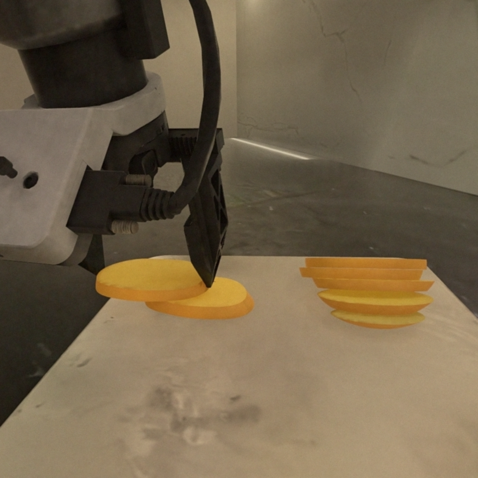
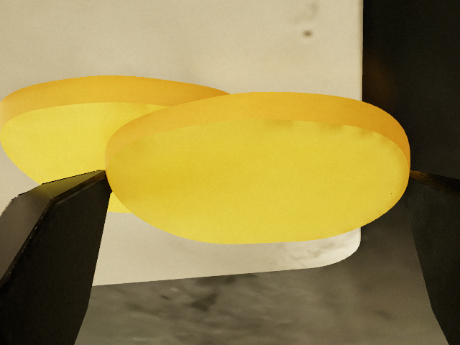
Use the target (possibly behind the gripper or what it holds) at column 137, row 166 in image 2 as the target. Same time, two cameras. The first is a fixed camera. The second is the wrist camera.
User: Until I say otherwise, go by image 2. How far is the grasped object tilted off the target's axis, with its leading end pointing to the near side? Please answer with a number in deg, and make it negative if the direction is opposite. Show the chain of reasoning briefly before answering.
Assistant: Leading end at [256, 172]
10 mm back along its center line: [257, 206]
If it were straight, that would be at [257, 207]
The difference has a component of 0.7 px to the near side
At about 2.41 px/mm, that's 0.7 / 2.41 = 0.3 mm
Its tail end leans asin(0.3 / 10) = 2° that way, so its leading end points to the far side
Final answer: -2
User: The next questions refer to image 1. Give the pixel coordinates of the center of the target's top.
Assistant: [197, 289]
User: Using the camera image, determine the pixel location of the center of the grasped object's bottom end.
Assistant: [154, 282]
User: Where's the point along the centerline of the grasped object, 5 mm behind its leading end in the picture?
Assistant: [153, 275]
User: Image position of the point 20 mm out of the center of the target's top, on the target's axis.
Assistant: [196, 257]
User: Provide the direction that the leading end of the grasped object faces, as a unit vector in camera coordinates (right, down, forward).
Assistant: [0.03, 0.95, 0.31]
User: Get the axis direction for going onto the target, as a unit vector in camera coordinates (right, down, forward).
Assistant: [0.01, 0.96, 0.29]
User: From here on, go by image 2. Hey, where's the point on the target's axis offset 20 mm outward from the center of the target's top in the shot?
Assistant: [124, 239]
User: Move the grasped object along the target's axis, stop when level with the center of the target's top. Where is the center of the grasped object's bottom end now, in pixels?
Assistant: [256, 169]
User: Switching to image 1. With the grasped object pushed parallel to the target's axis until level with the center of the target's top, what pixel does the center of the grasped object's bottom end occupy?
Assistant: [154, 284]
